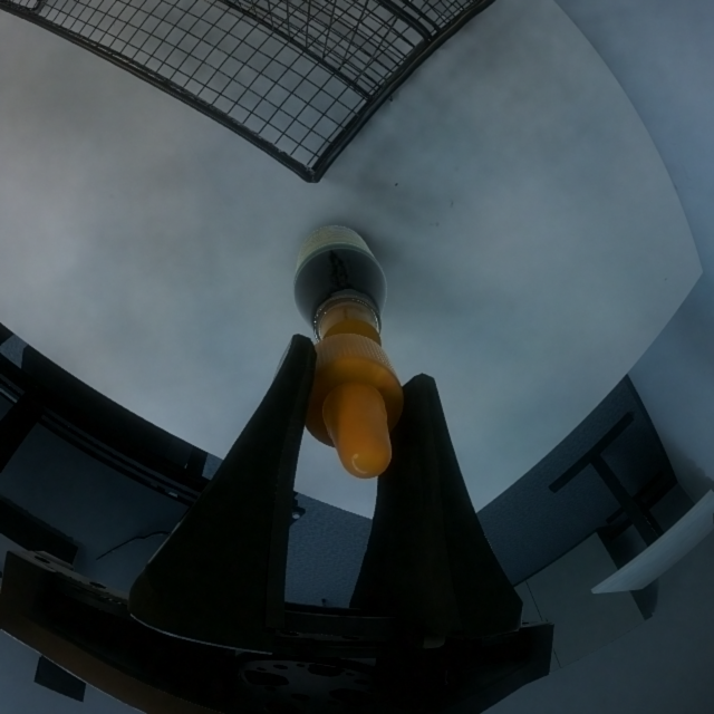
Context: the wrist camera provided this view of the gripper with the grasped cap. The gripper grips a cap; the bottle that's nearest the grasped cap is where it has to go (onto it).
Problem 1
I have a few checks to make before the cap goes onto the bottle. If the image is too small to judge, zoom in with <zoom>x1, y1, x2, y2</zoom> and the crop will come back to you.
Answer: <zoom>130, 170, 500, 540</zoom>
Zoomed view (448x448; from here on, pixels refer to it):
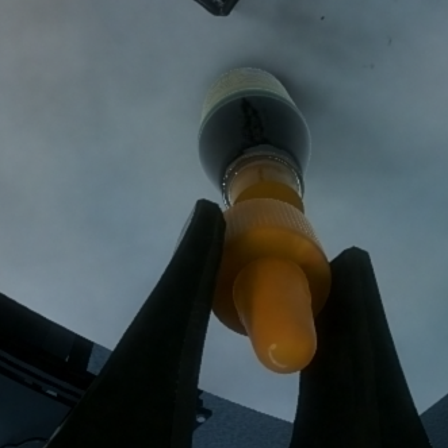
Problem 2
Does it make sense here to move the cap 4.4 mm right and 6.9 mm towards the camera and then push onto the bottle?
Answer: No. That move goes the wrong way. Tilt the cap's back end 3 degrees left and 8 degrees away from the camera, pivoting on its leading end. Shift the cap 4.4 mm right and 6.9 mm away from the camera. Then push it straight on.
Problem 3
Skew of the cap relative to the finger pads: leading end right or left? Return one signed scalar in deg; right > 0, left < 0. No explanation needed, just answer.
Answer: 0
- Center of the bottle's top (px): (268, 214)
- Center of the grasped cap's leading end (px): (260, 252)
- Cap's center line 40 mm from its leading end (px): (284, 341)
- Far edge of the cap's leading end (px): (269, 301)
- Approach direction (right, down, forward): [-0.11, -0.50, 0.86]
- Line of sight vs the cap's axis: 26 degrees
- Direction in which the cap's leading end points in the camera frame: [-0.14, -0.36, 0.92]
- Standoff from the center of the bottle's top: 32.7 mm
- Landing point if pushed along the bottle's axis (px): (252, 199)
